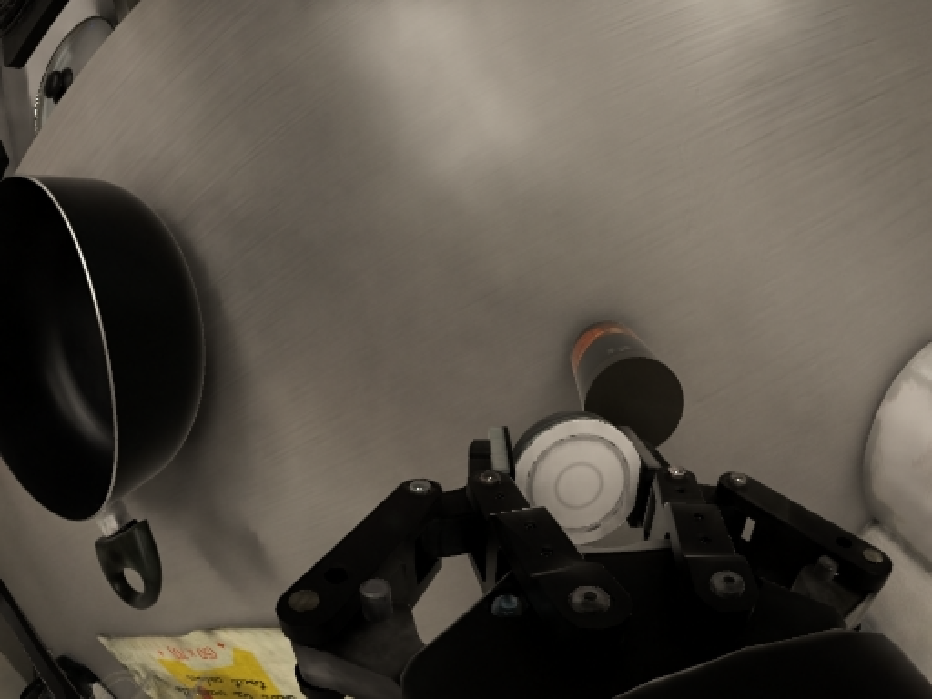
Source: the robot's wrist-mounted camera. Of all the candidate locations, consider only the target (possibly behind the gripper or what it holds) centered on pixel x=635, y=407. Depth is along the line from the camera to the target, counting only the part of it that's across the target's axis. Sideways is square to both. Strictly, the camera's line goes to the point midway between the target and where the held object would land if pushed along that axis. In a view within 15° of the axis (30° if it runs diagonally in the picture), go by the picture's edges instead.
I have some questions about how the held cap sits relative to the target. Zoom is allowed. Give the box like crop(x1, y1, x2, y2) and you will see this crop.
crop(420, 260, 820, 660)
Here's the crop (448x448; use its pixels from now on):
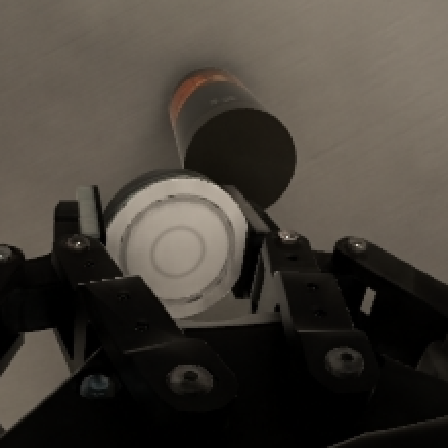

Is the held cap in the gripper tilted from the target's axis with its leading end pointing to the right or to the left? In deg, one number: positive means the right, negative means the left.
-11.8

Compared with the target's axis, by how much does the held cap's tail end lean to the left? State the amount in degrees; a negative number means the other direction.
-11.8

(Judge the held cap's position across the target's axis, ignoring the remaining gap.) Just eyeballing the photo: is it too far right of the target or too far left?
It's too far left.

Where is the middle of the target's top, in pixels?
(241, 164)

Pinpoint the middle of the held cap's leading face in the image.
(167, 236)

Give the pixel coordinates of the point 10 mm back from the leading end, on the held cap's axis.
(175, 248)

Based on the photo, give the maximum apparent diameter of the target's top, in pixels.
116

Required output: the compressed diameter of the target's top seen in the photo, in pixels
105

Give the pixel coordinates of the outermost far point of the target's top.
(254, 214)

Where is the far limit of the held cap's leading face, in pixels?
(187, 293)

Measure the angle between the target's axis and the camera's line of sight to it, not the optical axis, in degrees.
22.9

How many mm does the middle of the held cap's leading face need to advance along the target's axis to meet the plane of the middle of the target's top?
36 mm

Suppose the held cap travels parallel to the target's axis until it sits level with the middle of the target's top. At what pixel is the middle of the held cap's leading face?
(162, 188)

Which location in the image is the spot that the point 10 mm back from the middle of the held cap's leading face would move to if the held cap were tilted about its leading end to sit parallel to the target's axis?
(169, 253)
